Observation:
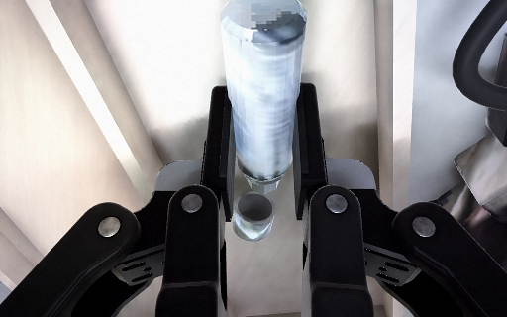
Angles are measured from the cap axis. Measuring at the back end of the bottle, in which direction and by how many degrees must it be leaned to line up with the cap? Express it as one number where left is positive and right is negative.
-7°
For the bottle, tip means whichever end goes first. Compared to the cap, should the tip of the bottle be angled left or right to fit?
Left.
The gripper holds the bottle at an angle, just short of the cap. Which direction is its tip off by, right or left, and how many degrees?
Right, 7 degrees
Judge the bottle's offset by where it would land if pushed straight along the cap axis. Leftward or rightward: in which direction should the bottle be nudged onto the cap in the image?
Leftward
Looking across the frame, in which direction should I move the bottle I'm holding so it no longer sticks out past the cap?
To the left.
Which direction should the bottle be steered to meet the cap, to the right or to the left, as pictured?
It should be steered to the left.
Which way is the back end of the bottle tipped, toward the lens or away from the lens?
Toward the lens
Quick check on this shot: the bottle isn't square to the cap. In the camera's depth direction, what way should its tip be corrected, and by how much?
Toward the camera, 13°
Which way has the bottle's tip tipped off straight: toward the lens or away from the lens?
Away from the lens, by 13°.
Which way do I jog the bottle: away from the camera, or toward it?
toward
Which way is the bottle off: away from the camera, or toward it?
away
